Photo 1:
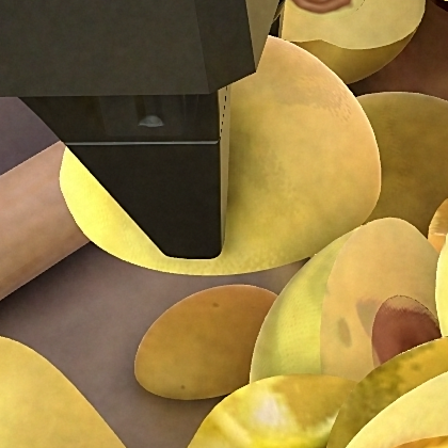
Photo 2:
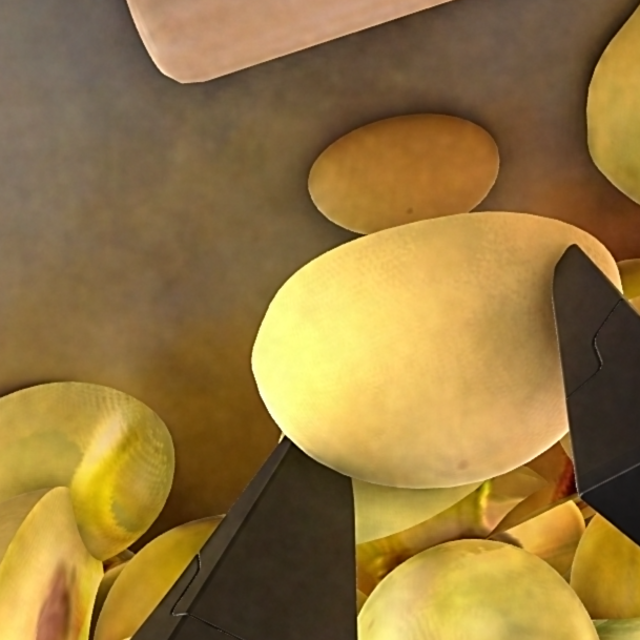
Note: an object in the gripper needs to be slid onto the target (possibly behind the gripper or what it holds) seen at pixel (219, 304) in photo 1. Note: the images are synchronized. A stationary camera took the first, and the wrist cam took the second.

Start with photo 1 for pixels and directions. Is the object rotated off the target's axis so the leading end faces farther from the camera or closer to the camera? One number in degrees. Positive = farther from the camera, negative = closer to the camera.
+4

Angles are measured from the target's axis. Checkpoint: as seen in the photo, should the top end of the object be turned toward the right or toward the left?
left

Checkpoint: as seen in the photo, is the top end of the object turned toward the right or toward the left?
right

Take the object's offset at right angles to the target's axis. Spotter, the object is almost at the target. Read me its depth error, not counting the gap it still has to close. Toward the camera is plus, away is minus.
+3 mm

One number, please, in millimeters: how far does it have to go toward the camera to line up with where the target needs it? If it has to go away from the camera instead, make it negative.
-3 mm
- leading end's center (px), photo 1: x=223, y=181
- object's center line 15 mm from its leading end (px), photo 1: x=230, y=119
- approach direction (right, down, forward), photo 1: [-0.04, 0.82, 0.57]
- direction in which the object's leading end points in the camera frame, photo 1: [-0.11, 0.78, 0.61]
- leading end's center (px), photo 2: x=438, y=330
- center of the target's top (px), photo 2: x=414, y=210
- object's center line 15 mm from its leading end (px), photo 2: x=456, y=394
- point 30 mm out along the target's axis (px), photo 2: x=445, y=310
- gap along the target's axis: 32 mm
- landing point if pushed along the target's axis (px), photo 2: x=406, y=220
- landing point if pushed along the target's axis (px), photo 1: x=220, y=312
